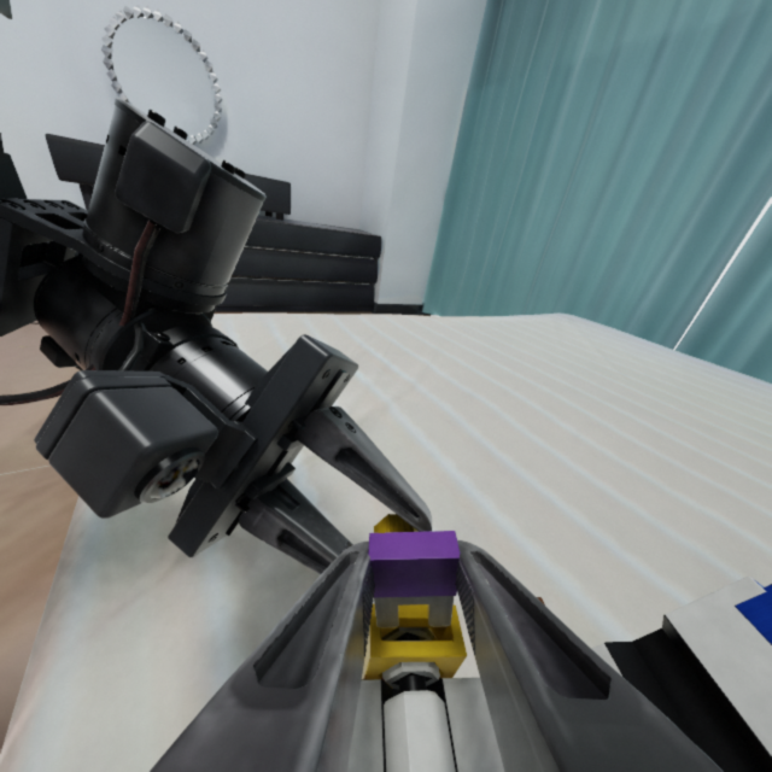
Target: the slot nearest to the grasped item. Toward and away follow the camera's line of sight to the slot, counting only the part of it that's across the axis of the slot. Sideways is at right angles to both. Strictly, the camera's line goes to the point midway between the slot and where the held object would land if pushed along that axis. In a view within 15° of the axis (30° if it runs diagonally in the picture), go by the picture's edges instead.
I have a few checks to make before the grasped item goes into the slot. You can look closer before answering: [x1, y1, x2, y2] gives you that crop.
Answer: [320, 500, 500, 680]
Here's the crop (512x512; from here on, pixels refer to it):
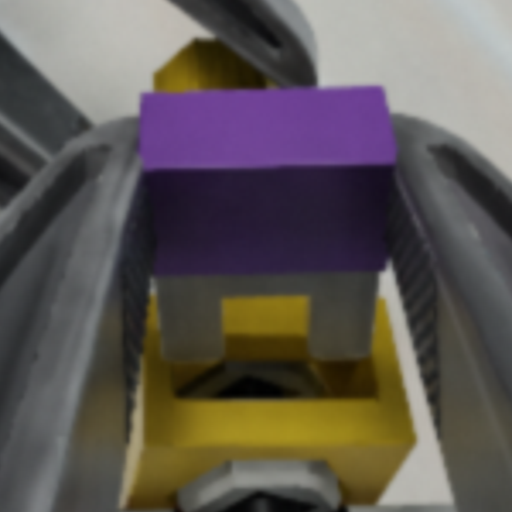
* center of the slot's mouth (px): (274, 367)
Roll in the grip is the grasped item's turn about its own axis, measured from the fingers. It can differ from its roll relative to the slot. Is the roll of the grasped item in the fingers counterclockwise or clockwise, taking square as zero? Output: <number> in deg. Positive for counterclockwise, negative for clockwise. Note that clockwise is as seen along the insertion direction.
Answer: 2
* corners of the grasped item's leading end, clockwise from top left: (170, 340), (358, 336), (362, 363), (170, 367)
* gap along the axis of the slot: 3.2 mm
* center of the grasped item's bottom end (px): (265, 352)
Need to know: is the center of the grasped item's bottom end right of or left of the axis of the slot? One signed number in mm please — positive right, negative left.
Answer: -1.6
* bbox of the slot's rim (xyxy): [172, 335, 380, 400]
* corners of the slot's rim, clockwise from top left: (172, 335), (367, 337), (380, 400), (174, 400)
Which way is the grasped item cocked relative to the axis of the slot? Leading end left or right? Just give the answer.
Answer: right
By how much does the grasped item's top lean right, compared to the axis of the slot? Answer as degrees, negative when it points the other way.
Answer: -10
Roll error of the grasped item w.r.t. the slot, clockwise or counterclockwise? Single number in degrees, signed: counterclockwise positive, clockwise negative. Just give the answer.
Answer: -3
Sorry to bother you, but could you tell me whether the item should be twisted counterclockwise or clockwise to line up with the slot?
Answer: Counterclockwise
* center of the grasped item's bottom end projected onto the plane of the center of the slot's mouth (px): (260, 364)
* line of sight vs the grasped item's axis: 23 deg
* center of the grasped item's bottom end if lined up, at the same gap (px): (280, 354)
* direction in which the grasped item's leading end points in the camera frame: [0.04, 0.88, 0.47]
